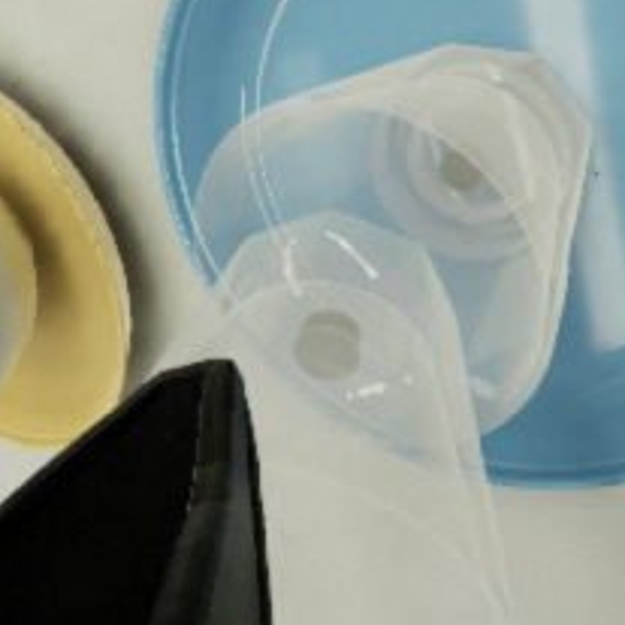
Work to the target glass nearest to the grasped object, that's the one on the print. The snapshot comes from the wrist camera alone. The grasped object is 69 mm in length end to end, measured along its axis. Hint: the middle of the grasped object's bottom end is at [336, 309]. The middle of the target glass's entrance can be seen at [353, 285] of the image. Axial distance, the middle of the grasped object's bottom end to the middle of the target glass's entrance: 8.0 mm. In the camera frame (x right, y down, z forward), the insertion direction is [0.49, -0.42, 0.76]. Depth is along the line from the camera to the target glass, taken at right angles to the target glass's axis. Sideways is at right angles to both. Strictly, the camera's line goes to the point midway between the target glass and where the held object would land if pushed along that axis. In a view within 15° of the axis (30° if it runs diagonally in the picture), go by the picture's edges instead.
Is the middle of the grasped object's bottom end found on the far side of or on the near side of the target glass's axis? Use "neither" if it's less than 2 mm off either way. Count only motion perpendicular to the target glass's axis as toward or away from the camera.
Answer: neither
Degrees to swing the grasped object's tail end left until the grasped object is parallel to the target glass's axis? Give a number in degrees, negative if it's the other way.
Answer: 17
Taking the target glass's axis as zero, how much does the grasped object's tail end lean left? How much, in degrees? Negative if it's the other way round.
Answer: -17
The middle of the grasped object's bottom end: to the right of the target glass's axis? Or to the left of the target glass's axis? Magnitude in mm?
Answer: Right, 0.8 mm
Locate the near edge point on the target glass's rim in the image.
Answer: [468, 159]
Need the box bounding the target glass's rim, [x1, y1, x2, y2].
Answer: [199, 106, 542, 440]
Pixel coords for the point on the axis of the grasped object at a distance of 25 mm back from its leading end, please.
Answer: [317, 394]
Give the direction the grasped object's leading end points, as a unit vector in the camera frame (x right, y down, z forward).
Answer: [0.19, -0.52, 0.84]
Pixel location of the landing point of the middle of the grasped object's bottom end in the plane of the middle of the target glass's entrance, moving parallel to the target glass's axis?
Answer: [354, 290]
